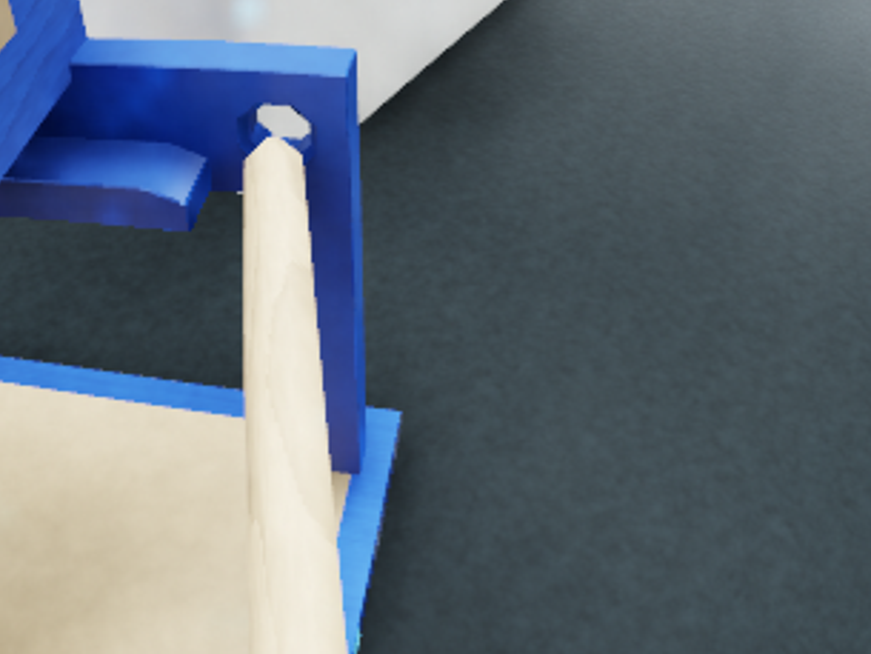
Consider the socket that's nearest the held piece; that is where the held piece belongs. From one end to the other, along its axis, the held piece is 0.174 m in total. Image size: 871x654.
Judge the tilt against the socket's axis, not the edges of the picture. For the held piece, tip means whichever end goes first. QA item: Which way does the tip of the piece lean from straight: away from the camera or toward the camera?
The tip leans 11° away from the camera.

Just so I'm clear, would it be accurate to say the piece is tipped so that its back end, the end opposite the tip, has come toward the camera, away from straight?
Yes

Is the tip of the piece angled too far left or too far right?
Too far left

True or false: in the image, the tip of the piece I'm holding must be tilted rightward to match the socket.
True
